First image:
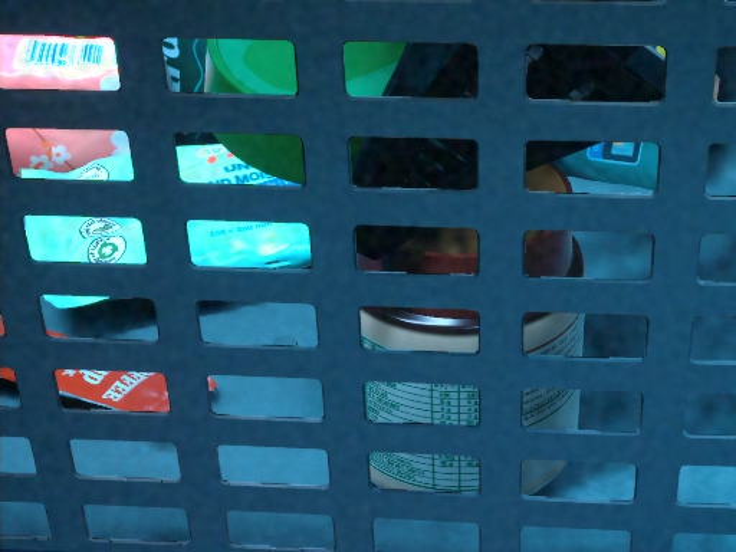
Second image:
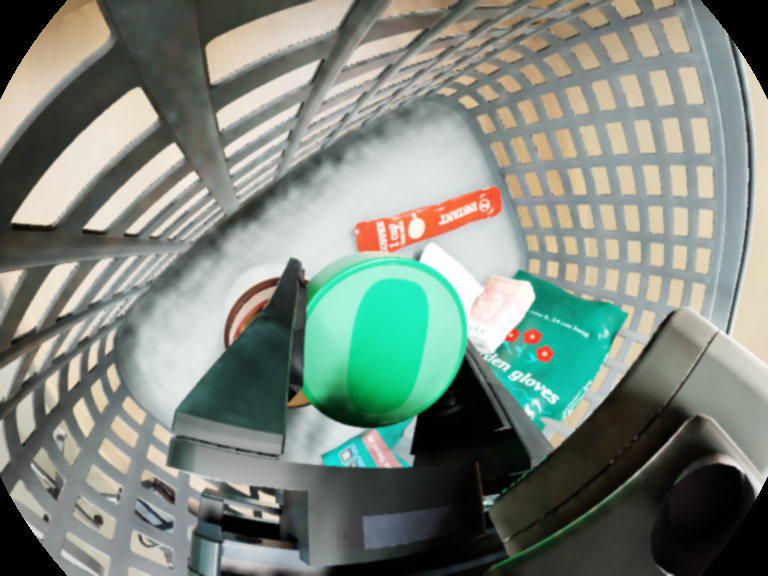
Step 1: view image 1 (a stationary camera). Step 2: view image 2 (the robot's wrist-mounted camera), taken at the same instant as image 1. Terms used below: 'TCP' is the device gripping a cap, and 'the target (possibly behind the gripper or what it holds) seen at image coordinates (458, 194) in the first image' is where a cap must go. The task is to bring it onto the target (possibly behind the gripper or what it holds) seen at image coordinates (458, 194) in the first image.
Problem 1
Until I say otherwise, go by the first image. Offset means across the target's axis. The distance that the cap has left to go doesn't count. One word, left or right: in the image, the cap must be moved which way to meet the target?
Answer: right
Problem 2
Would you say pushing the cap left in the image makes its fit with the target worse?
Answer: Yes
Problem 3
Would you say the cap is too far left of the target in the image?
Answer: Yes
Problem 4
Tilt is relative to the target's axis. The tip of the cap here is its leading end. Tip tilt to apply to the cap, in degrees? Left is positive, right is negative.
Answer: -6°
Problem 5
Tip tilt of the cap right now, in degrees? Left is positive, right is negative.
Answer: +6°
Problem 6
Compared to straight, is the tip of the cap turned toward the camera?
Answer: No
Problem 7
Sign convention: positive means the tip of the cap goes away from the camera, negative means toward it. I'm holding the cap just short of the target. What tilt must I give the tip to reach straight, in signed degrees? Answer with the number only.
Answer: -7
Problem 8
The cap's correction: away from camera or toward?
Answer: Toward the camera.
